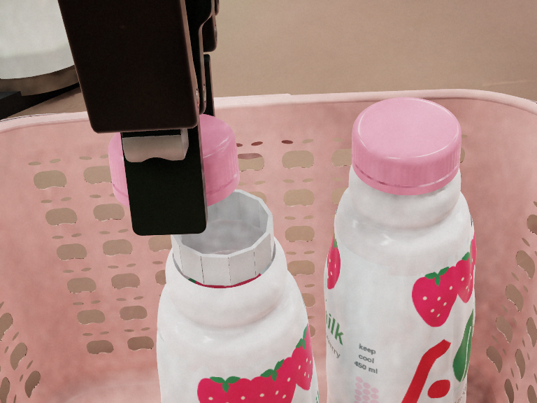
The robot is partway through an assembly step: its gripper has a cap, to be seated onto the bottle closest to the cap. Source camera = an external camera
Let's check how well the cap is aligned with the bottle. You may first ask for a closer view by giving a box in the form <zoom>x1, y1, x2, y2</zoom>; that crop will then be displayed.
<zoom>40, 30, 340, 330</zoom>
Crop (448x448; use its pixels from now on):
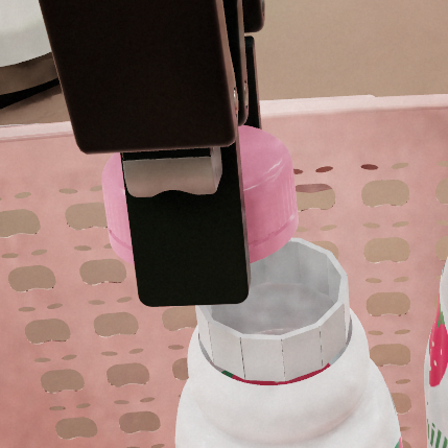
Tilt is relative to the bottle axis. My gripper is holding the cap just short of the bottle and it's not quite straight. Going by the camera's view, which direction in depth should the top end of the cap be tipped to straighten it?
Toward the camera
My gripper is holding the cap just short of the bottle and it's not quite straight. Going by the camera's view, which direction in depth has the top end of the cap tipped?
Away from the camera
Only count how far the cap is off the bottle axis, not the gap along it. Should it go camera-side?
No.
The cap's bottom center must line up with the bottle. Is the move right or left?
Right
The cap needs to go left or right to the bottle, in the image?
Right
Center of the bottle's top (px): (270, 285)
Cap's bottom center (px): (204, 227)
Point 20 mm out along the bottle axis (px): (263, 216)
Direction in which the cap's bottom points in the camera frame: [0.06, 0.87, 0.48]
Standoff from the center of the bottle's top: 21 mm
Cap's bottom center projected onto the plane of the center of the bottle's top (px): (214, 299)
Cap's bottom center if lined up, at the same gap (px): (263, 213)
